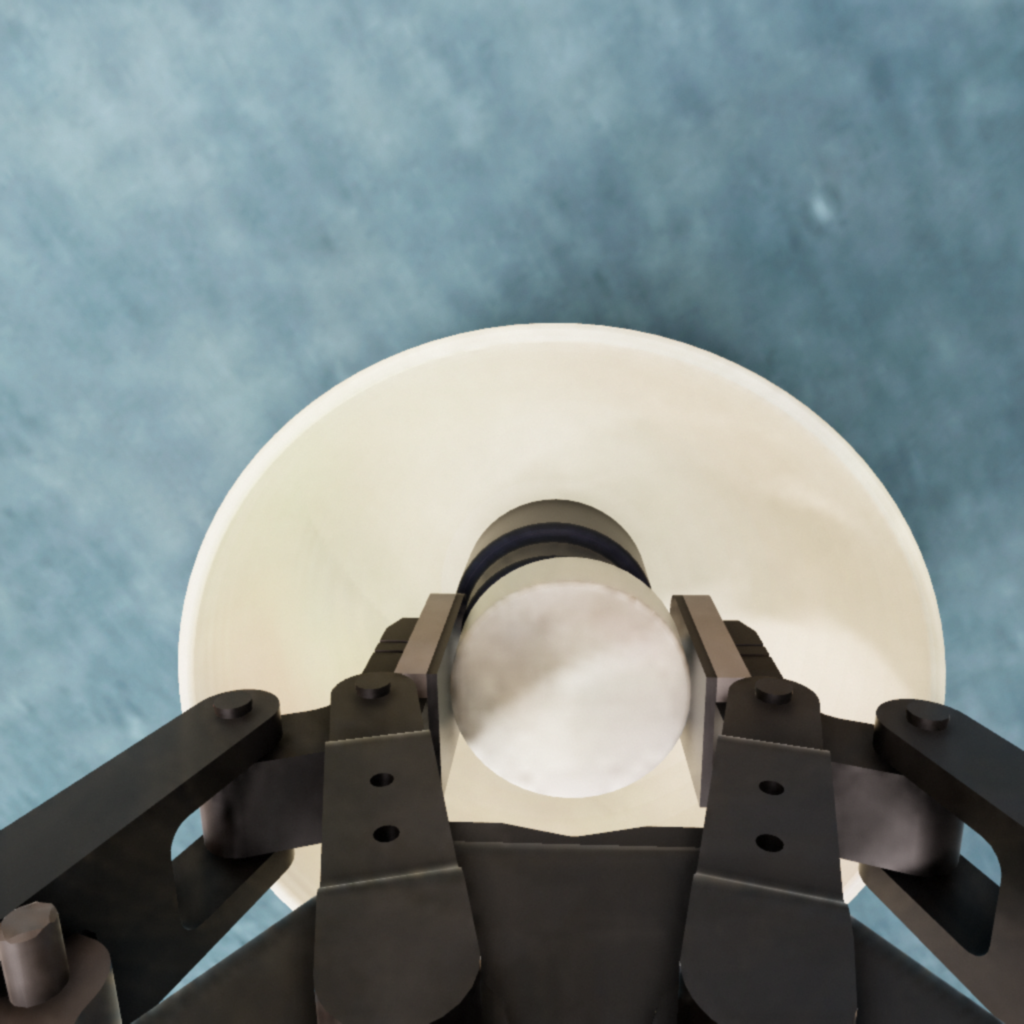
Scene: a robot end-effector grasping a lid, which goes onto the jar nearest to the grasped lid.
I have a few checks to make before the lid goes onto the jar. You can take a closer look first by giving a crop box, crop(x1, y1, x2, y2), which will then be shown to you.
crop(370, 400, 760, 790)
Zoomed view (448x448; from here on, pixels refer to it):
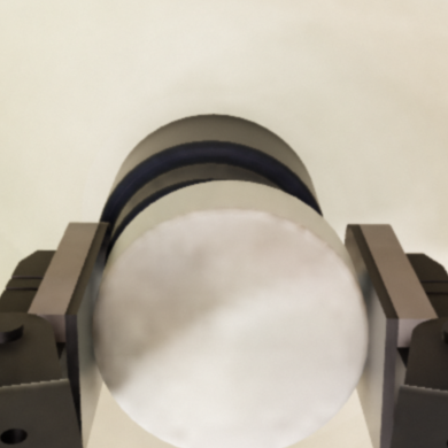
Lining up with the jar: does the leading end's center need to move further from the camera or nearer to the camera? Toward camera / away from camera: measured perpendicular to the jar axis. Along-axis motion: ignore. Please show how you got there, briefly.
Leading end at x=228, y=300, jar at x=210, y=285
Gap along the axis ≈ 1.9 mm
Pushed straight on, it lands at x=228, y=294
Its miss has a component of 8.2 px further from the camera
Scale that way ≈ 5.77 px/mm
Offset = 8.2 / 5.77 = 1.4 mm
Final answer: Nearer
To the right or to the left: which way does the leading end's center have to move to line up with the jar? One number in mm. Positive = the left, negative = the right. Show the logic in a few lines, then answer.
Leading end at x=228, y=300, jar at x=210, y=285
Gap along the axis ≈ 1.9 mm
Pushed straight on, it lands at x=228, y=294
Its miss has a component of 18.3 px to the right
Scale that way ≈ 6.33 px/mm
Offset = 18.3 / 6.33 = 2.9 mm
Final answer: +2.9
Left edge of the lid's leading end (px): x=101, y=297
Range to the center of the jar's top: 15.0 cm
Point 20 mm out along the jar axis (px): x=208, y=349
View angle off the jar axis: 26°
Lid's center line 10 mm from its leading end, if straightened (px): x=229, y=331
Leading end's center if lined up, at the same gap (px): x=210, y=291
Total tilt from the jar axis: 0°
